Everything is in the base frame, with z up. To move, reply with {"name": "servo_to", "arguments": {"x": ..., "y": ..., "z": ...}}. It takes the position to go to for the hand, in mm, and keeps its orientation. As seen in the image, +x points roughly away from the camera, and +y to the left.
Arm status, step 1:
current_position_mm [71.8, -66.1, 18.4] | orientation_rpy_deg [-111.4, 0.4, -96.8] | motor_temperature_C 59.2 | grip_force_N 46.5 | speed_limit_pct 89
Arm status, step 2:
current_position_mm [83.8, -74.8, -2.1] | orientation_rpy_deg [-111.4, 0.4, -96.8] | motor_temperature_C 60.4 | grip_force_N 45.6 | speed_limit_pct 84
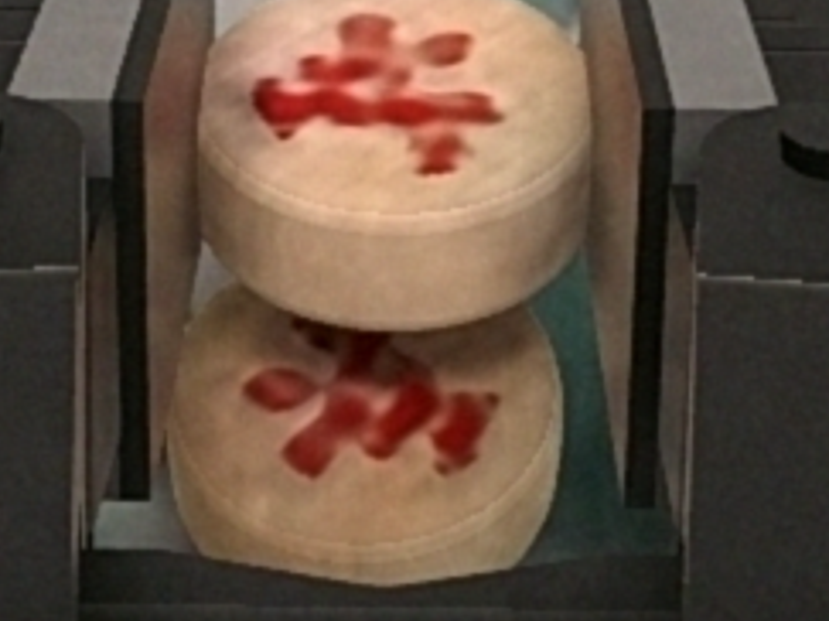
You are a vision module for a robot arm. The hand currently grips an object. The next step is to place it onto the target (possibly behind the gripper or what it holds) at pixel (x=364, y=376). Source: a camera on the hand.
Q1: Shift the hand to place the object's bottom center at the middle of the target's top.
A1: {"name": "servo_to", "arguments": {"x": 78.5, "y": -72.3, "z": -11.7}}
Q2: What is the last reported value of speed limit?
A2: 84%
